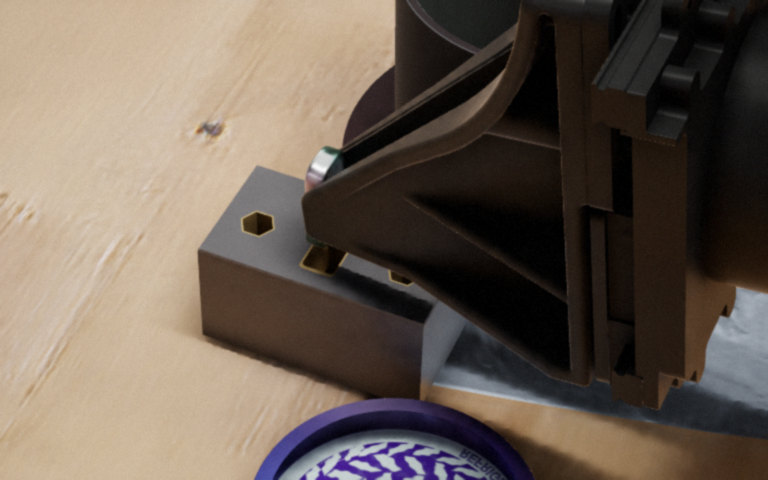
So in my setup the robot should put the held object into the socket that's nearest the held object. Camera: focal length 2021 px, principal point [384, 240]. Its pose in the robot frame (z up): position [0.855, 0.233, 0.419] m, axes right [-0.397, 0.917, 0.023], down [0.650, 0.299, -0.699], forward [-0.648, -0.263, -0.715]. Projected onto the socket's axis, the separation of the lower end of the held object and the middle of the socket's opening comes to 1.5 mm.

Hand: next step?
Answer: Roll the held object 2° anticlockwise, as seen from its top. Move the held object 1.3 mm to the right and 2.5 mm nearer to the camera. Then slide it straight in.
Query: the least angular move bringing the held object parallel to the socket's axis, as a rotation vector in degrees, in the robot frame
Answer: [0, -1, 0]
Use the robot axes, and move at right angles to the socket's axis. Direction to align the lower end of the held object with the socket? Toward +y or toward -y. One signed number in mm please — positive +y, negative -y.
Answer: 2.2
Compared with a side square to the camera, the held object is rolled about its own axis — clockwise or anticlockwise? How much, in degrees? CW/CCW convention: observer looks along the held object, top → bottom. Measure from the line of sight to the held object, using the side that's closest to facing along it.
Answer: clockwise, 27°
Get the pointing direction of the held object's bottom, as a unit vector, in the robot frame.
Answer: [-0.01, 0.00, -1.00]
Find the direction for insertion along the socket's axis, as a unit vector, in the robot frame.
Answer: [0.00, 0.00, -1.00]
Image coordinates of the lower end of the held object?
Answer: [325, 235]
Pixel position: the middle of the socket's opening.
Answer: [330, 247]
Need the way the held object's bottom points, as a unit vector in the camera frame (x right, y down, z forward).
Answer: [-0.01, 0.69, 0.72]
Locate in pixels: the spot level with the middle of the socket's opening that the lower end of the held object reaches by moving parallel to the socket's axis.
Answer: [325, 240]
